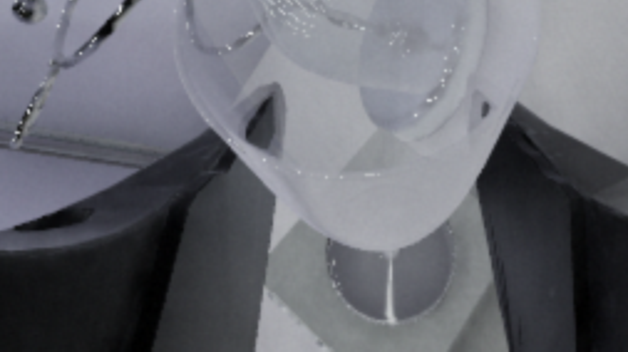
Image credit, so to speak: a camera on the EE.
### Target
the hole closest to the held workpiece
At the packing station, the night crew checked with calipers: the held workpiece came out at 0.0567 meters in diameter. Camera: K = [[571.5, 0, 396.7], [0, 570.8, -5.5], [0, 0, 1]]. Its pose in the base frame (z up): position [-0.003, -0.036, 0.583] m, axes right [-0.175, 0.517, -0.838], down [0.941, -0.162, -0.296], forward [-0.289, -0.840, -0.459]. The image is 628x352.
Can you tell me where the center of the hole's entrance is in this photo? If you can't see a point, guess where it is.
(390, 247)
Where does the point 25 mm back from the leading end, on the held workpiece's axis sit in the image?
(390, 241)
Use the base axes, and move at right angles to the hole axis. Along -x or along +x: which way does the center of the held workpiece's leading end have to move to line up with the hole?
-x
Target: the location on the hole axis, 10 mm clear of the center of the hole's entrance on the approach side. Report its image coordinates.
(392, 241)
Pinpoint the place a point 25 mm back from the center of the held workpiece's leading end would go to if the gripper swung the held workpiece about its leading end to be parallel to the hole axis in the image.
(394, 237)
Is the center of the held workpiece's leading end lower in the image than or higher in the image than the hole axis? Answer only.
lower
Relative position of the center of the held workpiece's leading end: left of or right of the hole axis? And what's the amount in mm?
0 mm
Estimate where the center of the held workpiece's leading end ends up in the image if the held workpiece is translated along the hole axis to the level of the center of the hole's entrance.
(391, 256)
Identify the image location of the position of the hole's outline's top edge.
(391, 183)
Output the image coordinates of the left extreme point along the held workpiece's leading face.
(328, 252)
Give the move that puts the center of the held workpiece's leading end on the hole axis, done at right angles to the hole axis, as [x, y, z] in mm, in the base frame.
[-3.4, -1.5, -0.1]
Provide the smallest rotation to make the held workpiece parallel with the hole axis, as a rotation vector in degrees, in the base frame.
[-3, -3, 3]
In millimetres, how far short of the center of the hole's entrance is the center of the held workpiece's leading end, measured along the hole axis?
Unclear from nearly end-on: probably 0 to 10 mm. A side view would settle it.
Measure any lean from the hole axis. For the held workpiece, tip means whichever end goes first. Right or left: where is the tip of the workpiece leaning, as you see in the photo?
right
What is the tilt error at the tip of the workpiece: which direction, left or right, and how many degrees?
Right, 4°
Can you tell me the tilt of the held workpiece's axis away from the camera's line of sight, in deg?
10
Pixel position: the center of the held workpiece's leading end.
(391, 252)
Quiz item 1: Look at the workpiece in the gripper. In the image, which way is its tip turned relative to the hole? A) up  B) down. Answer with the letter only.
A
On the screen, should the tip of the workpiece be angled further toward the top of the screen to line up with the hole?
No
